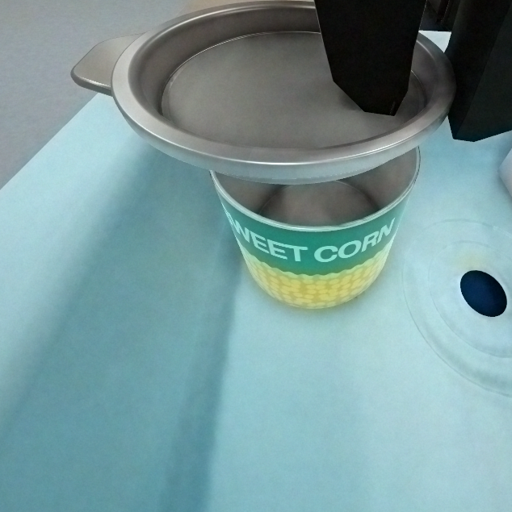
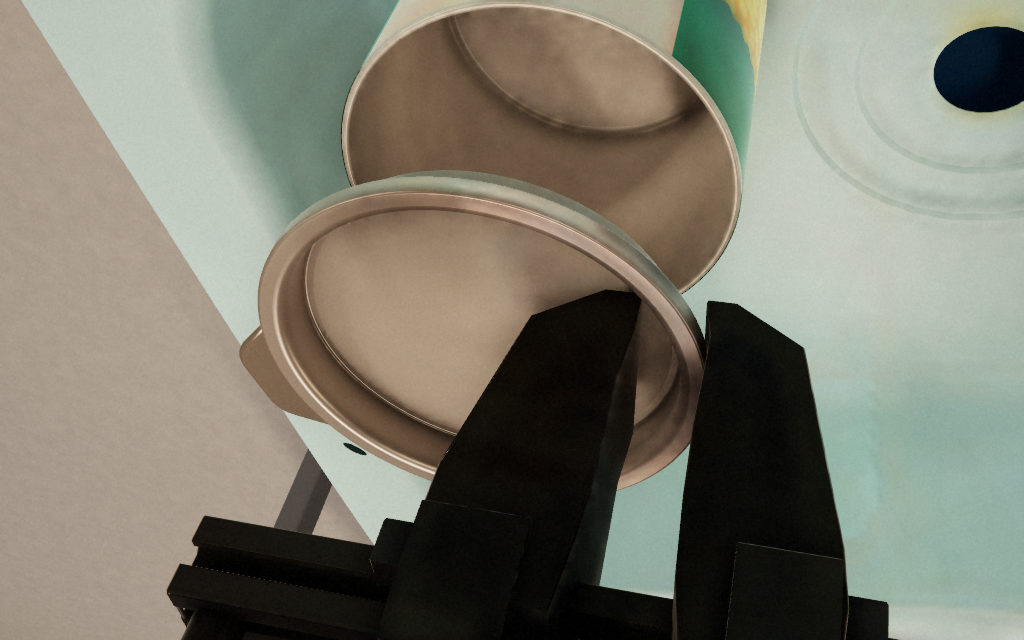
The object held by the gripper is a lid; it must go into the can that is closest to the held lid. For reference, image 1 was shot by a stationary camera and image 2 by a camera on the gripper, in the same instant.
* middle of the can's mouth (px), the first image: (319, 140)
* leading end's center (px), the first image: (302, 89)
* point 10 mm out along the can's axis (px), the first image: (319, 112)
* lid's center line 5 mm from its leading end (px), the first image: (301, 68)
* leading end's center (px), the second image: (491, 320)
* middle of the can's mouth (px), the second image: (535, 183)
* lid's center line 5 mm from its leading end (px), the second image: (482, 347)
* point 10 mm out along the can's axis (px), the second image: (520, 227)
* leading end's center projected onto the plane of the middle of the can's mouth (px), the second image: (524, 222)
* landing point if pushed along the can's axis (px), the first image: (305, 157)
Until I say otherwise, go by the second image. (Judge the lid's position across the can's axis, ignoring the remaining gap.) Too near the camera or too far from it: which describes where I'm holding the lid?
Too far from it.
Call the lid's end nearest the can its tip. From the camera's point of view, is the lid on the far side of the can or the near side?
The far side
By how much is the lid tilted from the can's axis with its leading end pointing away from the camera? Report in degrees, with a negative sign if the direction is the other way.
-1
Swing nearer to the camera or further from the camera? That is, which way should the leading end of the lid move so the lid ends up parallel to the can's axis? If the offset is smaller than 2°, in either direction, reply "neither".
neither
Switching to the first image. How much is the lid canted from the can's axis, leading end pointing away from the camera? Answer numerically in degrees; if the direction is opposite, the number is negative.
0
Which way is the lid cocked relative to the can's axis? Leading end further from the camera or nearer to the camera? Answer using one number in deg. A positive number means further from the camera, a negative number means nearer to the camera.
0
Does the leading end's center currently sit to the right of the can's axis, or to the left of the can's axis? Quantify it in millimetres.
4.0 mm left
